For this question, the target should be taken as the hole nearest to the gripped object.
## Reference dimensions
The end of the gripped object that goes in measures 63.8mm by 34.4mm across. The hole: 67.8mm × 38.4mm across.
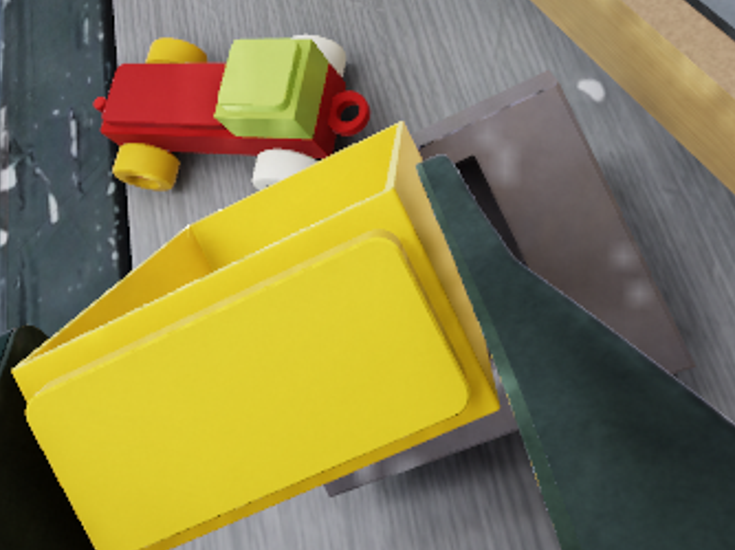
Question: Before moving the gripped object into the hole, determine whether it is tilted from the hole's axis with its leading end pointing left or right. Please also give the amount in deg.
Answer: Left, 1°
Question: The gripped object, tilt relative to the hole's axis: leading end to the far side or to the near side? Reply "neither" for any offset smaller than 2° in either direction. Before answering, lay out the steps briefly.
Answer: Leading end at (321,234)
50 mm back along its center line: (292,291)
If it were straight, that would be at (279,315)
The difference has a component of 26.6 px to the near side
At about 4.65 px/mm, that's 26.6 / 4.65 = 5.7 mm
Its rear end leans asin(5.7 / 50) = 7° that way, so its leading end points to the far side
Final answer: Far side
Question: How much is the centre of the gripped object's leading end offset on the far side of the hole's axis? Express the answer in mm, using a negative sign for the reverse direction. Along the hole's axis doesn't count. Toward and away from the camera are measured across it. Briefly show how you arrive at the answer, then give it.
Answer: Leading end at (321,234), hole at (390,269)
Gap along the axis ≈ 12.0 mm
Pushed straight in, it lands at (328,220)
Its miss has a component of 24.1 px to the near side
Scale that way ≈ 3.47 px/mm
Offset = 24.1 / 3.47 = 6.9 mm
Final answer: -6.9
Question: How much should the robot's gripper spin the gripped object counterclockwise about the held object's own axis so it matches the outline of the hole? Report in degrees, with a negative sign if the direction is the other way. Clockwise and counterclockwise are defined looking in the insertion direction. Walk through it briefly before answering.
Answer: Across its leading end, its midline runs from (291,175) to (351,293)
Matched to the hole, that would run from (291,175) to (351,293)
So it's rolled about 0°
Final answer: 0
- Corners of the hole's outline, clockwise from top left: (251,255), (473,154), (537,283), (314,373)
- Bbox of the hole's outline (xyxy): [251, 154, 537, 373]
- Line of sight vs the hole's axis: 22°
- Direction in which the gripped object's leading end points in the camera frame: [0.12, -0.10, 0.99]
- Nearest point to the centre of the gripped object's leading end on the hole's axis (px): (386,285)
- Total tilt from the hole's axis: 7°
